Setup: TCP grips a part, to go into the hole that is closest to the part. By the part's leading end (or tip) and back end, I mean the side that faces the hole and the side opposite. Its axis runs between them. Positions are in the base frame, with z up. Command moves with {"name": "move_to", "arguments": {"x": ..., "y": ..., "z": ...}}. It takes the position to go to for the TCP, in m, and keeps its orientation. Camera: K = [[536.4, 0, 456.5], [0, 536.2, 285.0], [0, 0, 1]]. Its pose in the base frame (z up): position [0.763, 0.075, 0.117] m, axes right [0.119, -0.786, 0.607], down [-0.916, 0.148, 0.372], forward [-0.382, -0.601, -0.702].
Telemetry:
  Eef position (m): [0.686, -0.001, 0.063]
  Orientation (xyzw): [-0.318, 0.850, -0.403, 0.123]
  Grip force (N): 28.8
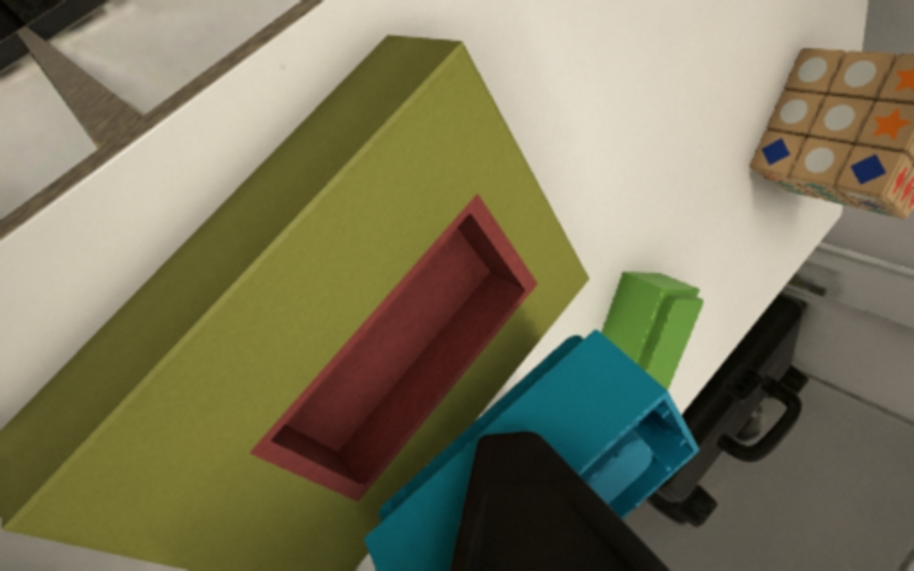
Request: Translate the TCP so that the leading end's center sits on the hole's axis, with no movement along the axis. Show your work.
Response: Now at [0.686, -0.001, 0.063]
Move by [0.013, 0.010, 0.000]
x: 0.686 + 0.013 = 0.699
y: -0.001 + 0.010 = 0.009
z: 0.063 + 0.000 = 0.063
So: {"name": "move_to", "arguments": {"x": 0.699, "y": 0.009, "z": 0.063}}
